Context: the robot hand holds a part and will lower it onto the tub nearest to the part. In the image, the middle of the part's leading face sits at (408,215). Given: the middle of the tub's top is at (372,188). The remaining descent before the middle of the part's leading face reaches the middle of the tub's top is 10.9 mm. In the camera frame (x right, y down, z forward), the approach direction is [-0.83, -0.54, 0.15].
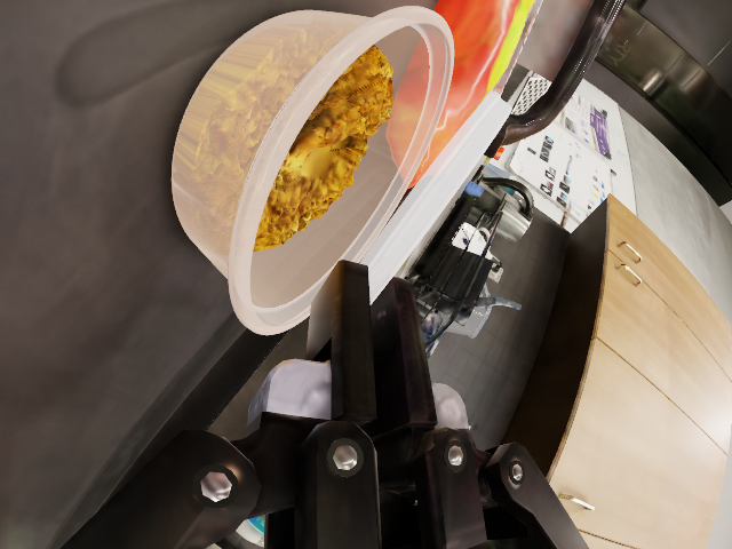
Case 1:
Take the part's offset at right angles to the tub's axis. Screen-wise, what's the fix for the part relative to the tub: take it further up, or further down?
Take it further up on the screen.
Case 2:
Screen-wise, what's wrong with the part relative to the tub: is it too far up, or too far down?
It's too far down on the screen.
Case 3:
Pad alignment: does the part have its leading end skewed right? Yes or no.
No
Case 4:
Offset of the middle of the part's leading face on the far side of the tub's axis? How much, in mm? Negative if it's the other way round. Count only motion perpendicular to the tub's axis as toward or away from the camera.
27
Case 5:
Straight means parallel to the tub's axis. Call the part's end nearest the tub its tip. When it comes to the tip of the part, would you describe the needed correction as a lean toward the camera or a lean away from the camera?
Away
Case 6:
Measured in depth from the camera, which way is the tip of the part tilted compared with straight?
Toward the camera
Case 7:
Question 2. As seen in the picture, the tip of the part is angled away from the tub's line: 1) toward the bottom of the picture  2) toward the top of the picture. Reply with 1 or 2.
2
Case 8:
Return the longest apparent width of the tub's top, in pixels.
368
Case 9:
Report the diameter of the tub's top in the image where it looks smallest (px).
135
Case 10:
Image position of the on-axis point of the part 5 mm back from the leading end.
(418,222)
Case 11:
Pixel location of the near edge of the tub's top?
(282,136)
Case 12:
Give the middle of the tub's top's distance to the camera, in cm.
10.5 cm
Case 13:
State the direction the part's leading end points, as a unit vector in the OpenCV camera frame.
[-0.80, -0.60, 0.04]
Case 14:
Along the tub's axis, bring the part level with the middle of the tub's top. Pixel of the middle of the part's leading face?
(386,201)
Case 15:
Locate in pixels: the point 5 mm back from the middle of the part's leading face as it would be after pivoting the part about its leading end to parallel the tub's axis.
(418,221)
